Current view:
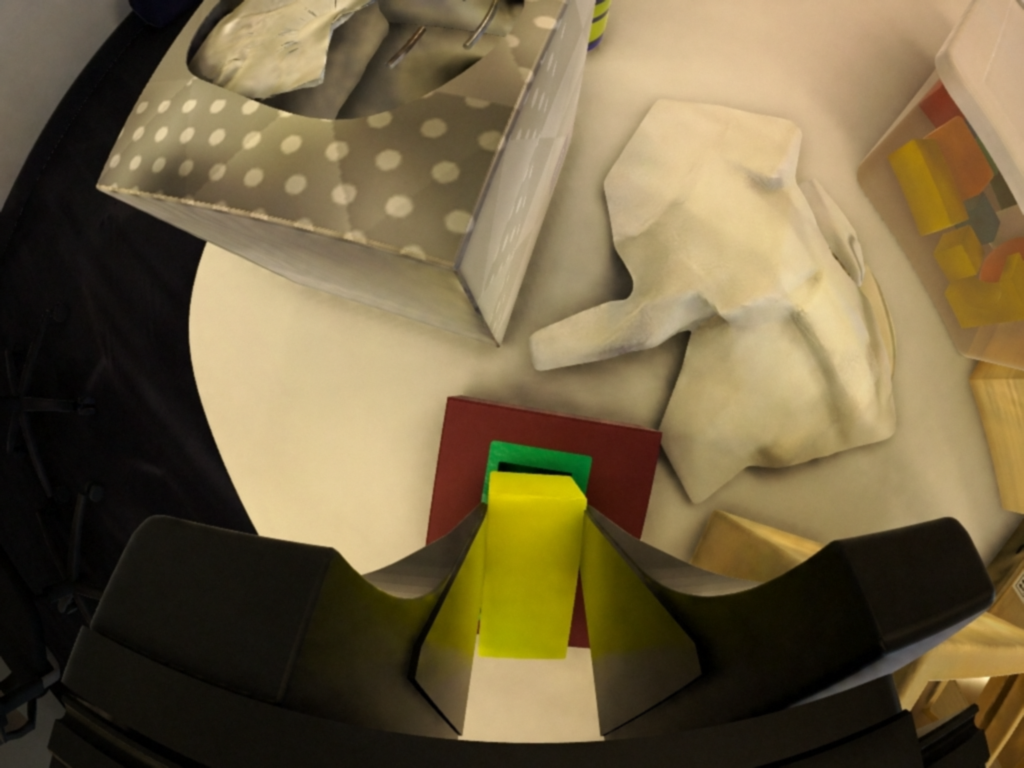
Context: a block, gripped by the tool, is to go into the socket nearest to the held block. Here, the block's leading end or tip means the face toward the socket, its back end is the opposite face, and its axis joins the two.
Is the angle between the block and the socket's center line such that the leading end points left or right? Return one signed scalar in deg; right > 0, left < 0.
-2.9
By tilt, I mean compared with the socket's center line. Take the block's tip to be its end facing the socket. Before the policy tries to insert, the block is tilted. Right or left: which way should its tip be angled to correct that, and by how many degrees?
Right, 2.9 degrees
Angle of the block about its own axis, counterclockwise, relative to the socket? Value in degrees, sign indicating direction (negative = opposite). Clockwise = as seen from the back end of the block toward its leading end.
5.2
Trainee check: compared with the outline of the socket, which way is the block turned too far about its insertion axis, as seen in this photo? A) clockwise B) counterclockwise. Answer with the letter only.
B
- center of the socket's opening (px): (525, 542)
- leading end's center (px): (524, 548)
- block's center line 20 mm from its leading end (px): (528, 570)
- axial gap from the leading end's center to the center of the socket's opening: 5 mm
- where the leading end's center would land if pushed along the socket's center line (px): (524, 543)
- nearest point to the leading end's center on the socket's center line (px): (525, 547)
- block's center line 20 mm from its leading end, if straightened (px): (524, 569)
